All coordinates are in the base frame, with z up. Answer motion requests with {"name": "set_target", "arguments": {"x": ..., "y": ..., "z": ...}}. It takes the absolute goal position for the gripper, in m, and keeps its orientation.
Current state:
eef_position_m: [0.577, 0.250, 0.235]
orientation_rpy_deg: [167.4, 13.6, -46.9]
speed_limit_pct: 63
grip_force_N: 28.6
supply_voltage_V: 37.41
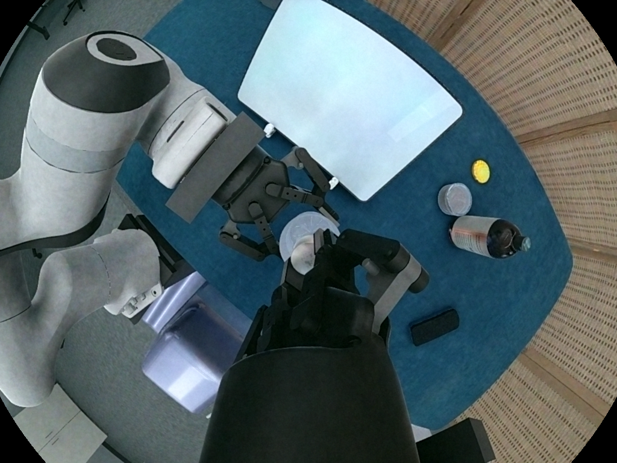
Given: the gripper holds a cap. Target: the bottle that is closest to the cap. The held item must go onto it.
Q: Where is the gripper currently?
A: [0.577, 0.250, 0.235]
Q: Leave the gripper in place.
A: {"name": "set_target", "arguments": {"x": 0.577, "y": 0.250, "z": 0.235}}
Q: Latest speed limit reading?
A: 63%
